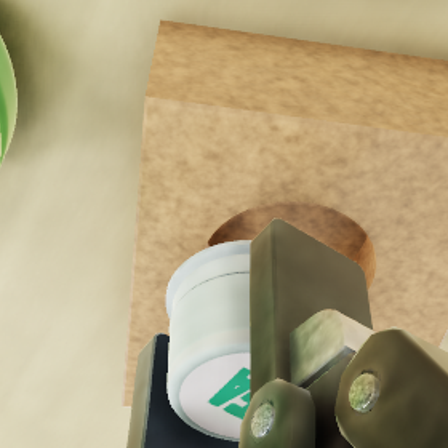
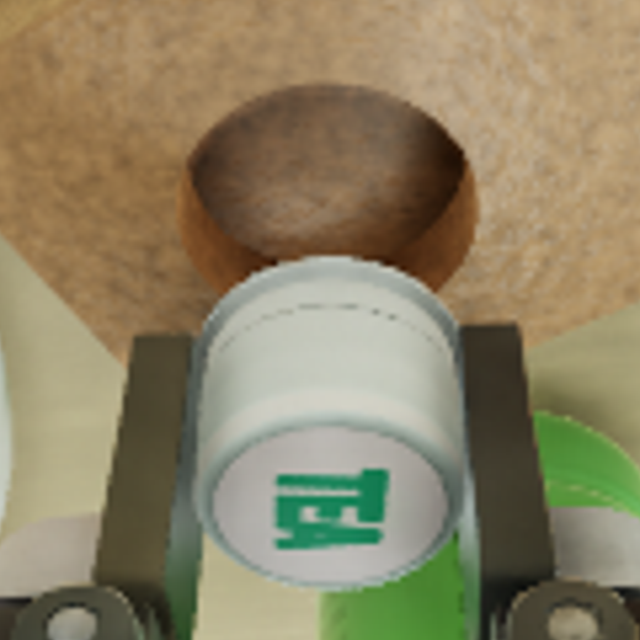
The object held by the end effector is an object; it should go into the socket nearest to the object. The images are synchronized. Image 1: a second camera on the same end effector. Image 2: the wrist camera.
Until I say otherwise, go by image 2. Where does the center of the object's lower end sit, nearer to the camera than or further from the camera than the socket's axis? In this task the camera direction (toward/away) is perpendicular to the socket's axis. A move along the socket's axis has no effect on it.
Further

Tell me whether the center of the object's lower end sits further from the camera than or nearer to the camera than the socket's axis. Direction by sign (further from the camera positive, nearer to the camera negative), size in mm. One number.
11

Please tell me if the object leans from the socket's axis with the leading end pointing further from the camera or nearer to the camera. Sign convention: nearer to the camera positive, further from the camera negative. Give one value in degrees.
-1
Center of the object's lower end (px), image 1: (248, 300)
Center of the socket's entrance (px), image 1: (288, 269)
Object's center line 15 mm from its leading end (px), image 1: (249, 360)
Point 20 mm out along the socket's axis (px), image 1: (291, 338)
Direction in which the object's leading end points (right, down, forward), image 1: [0.01, -0.69, 0.73]
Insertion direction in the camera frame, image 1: [0.03, -0.68, 0.73]
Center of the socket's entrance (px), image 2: (327, 215)
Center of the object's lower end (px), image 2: (330, 365)
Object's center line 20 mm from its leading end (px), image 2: (330, 486)
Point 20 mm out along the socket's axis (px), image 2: (329, 318)
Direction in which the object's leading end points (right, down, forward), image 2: [0.08, -0.67, 0.73]
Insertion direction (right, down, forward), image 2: [0.08, -0.69, 0.72]
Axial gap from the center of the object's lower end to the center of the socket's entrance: 16 mm
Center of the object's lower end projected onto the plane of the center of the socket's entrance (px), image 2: (329, 283)
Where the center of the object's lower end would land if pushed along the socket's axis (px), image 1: (249, 246)
